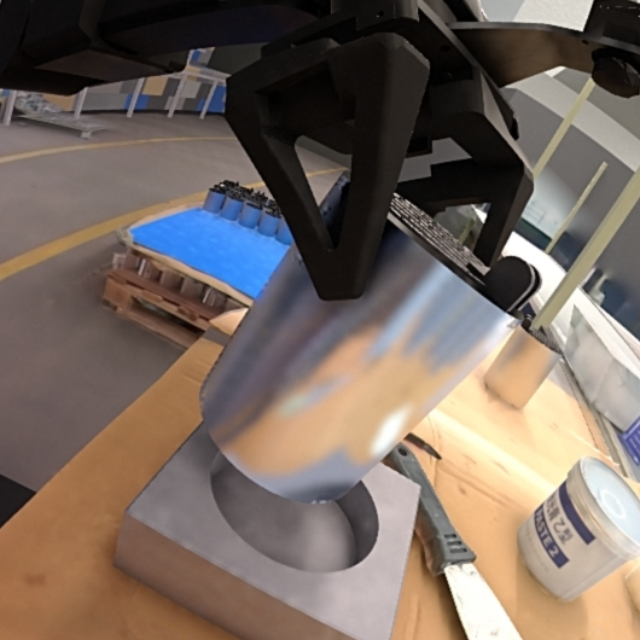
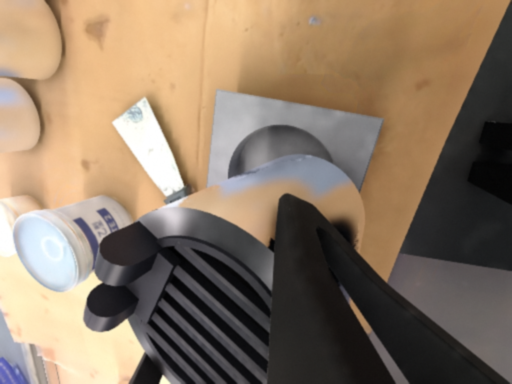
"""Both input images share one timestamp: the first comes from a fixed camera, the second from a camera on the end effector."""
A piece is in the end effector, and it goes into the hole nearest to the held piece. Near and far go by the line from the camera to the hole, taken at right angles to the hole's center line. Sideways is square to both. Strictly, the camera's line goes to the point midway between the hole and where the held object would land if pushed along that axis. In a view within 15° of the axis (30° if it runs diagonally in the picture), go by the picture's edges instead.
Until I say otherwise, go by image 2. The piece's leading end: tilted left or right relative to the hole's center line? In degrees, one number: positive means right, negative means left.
9

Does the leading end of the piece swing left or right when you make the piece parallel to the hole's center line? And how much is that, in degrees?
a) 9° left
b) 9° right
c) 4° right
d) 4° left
a

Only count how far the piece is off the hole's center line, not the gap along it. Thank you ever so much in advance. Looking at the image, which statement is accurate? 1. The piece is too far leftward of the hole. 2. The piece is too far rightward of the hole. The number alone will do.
2

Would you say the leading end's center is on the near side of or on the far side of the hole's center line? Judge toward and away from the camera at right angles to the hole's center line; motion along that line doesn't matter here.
far side
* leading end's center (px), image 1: (282, 427)
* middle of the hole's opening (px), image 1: (298, 494)
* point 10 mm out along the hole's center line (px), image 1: (307, 480)
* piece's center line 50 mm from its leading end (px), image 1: (346, 349)
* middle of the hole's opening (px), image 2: (279, 181)
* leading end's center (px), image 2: (299, 214)
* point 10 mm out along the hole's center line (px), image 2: (276, 185)
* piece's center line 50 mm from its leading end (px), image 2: (272, 247)
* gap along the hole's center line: 19 mm
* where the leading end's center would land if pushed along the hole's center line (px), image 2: (302, 205)
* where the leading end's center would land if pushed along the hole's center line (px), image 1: (267, 455)

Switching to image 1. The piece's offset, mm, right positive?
-22 mm

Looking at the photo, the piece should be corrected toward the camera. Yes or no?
Yes

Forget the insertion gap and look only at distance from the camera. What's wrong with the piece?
Too far from the camera.
